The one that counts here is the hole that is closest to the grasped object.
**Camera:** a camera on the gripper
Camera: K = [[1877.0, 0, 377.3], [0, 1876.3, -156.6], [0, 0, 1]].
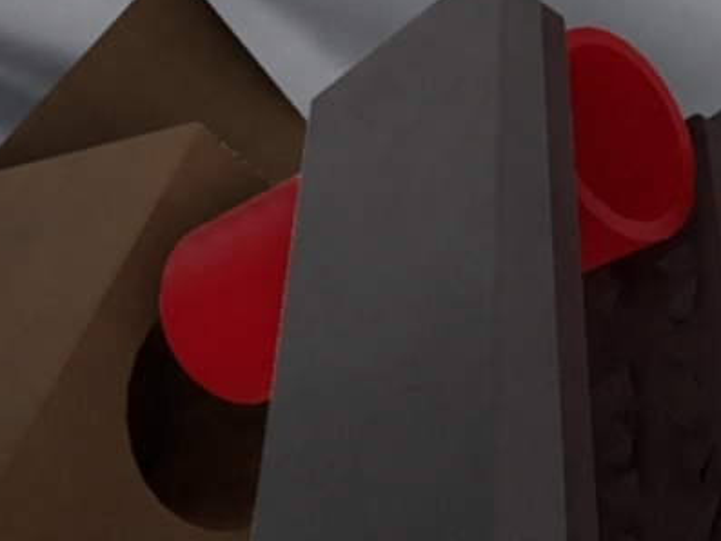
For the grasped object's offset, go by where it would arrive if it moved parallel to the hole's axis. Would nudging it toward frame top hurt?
Yes

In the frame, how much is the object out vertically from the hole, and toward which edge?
7 mm, toward the top edge

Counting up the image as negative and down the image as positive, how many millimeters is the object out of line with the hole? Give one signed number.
-7 mm

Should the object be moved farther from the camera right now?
Yes

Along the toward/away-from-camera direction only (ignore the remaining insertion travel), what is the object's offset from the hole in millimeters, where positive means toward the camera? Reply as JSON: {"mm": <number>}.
{"mm": 3}

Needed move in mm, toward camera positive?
-3 mm

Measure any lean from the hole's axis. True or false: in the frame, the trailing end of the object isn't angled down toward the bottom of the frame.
True

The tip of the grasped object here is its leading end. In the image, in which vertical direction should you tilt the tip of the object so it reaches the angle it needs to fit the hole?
Up

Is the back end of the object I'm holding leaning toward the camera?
No.
